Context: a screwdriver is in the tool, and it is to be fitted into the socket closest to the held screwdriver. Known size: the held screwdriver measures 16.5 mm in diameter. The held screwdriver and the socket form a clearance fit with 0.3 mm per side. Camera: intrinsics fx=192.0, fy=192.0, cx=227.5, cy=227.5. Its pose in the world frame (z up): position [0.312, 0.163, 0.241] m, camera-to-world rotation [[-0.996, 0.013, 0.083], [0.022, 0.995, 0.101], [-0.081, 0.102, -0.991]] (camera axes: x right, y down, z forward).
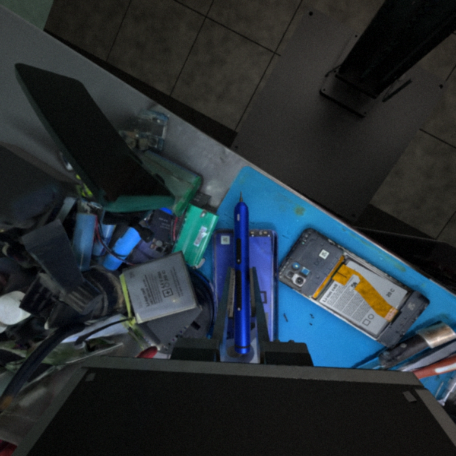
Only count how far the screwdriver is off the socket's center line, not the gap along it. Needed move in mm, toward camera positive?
-4.3 mm

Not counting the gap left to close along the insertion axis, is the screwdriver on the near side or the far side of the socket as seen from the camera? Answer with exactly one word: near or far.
near

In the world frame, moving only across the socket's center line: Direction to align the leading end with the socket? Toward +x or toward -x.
+x

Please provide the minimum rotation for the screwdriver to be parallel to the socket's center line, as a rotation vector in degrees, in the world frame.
[-13, 0, 0]

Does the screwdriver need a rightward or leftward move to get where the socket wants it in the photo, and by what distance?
Leftward, 7.6 mm

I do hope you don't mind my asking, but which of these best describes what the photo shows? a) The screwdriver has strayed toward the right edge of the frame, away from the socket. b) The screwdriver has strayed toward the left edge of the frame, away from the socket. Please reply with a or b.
a

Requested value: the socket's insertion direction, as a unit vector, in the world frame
[0.00, 1.00, 0.00]

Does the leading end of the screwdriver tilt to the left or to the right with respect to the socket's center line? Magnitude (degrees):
left, 0.7°

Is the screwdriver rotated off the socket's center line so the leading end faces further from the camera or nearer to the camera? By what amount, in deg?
nearer, 12.7°

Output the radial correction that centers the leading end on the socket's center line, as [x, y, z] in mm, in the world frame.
[7.8, 0.0, -4.0]
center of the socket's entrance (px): [234, 351]
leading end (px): [242, 350]
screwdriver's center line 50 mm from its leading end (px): [241, 298]
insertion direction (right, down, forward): [0.02, 0.99, 0.10]
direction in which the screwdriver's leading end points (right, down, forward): [0.00, 0.99, -0.12]
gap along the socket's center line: 4.2 mm
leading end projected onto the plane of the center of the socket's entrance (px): [242, 354]
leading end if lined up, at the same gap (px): [234, 347]
